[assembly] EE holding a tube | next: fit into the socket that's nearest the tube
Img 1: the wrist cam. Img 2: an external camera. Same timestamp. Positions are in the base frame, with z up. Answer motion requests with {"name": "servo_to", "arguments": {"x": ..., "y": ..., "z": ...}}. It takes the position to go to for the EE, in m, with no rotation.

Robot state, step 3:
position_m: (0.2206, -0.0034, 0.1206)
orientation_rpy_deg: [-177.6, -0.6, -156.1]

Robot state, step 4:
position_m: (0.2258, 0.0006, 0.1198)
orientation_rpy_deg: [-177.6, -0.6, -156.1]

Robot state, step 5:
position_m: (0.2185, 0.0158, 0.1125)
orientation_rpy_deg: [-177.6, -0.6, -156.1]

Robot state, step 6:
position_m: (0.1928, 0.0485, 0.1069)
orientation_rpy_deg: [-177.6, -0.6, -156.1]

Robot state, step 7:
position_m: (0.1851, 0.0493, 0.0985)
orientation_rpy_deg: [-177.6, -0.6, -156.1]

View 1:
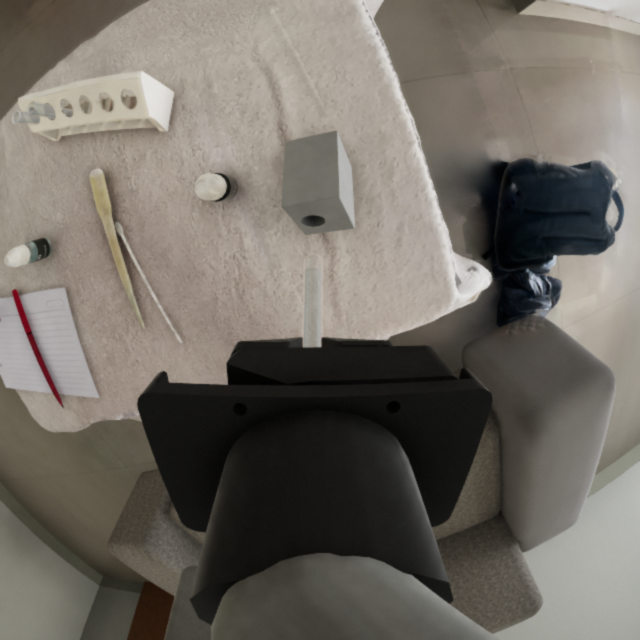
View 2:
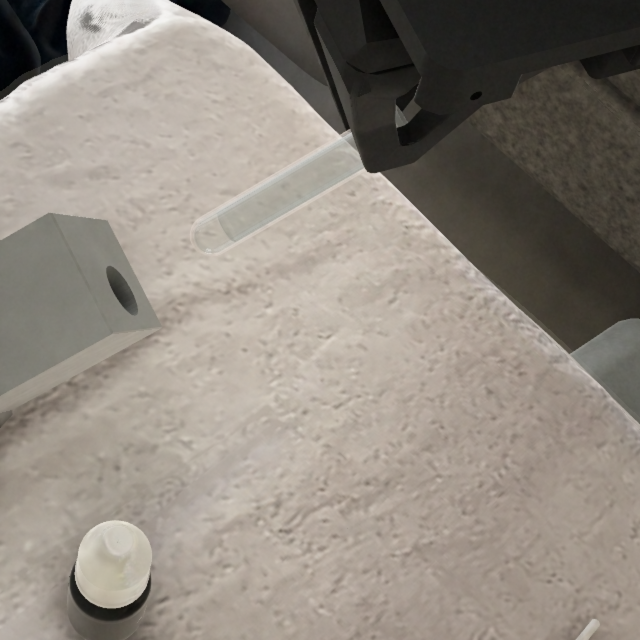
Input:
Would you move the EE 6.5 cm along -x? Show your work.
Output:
Now at (0.1851, 0.0493, 0.0985)
Move by (-0.0650, 0.0000, 0.0000)
x: 0.1851 - 0.0650 = 0.1201
y: 0.0493 + 0.0000 = 0.0493
z: 0.0985 + 0.0000 = 0.0985
Answer: {"name": "servo_to", "arguments": {"x": 0.1201, "y": 0.0493, "z": 0.0985}}
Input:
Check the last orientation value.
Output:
[-177.6, -0.6, -156.1]
